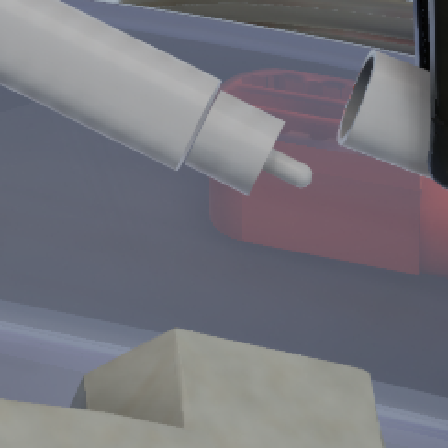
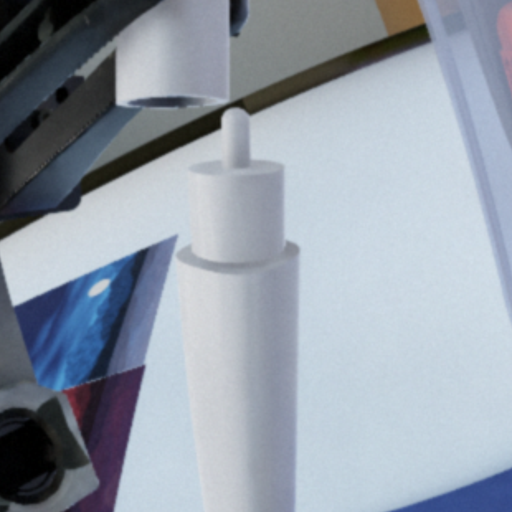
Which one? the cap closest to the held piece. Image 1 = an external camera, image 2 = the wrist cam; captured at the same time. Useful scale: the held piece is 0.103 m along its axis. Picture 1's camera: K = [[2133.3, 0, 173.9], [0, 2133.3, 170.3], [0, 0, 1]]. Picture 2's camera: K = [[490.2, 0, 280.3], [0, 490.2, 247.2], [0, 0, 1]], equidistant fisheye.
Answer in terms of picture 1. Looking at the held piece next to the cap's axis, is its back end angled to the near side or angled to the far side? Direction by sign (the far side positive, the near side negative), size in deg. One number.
7.0
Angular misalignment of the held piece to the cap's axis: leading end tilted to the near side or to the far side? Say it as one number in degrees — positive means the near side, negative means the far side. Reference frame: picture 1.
7.0
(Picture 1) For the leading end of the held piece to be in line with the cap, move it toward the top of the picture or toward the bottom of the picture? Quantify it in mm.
11.8 mm up
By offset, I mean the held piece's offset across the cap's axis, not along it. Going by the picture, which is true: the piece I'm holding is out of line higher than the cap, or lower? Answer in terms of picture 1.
lower
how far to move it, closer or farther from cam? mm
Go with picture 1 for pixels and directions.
farther, 1.4 mm
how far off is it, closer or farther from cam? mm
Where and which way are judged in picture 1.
closer, 1.4 mm
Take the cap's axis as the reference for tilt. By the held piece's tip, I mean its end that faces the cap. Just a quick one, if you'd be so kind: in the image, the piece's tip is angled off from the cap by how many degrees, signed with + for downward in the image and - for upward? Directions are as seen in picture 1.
+5.6°
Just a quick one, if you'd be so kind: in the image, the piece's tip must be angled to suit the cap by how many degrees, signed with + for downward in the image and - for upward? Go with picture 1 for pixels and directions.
-5.6°
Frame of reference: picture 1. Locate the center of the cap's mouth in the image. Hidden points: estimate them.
[356, 97]
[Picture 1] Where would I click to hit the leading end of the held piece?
[311, 180]
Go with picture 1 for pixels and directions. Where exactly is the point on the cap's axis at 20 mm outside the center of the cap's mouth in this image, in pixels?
[207, 41]
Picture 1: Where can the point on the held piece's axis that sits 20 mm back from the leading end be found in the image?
[168, 110]
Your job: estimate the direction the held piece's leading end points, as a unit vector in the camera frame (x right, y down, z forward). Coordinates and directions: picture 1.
[0.90, 0.44, -0.04]
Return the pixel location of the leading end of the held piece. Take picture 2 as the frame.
[235, 107]
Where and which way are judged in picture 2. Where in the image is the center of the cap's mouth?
[172, 102]
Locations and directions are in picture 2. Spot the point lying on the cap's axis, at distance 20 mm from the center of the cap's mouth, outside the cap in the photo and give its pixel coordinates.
[176, 263]
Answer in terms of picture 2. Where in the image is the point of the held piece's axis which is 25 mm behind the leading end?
[241, 325]
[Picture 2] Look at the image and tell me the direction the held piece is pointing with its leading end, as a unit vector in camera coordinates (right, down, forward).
[0.00, -0.94, -0.33]
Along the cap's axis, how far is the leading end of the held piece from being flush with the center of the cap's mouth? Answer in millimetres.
1.8 mm
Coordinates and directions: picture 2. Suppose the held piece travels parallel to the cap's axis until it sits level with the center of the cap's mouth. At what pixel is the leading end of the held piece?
[235, 90]
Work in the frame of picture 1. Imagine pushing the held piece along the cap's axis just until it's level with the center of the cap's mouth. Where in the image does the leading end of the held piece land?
[325, 185]
